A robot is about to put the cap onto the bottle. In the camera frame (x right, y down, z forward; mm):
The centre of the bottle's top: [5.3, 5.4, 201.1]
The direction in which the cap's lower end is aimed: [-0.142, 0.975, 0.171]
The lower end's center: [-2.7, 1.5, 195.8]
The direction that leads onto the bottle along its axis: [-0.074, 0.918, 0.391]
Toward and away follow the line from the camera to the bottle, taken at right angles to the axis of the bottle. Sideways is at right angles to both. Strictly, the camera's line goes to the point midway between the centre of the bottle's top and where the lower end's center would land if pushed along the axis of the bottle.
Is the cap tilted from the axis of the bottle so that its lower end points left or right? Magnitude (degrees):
Left, 4°

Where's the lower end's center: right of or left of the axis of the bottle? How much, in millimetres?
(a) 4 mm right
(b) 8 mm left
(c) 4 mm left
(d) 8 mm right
b

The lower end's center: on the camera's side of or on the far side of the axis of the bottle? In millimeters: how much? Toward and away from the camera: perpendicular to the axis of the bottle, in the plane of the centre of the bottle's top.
Camera's side, 4 mm

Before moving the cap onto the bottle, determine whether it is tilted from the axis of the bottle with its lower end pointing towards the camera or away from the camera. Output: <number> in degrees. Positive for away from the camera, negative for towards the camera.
-13
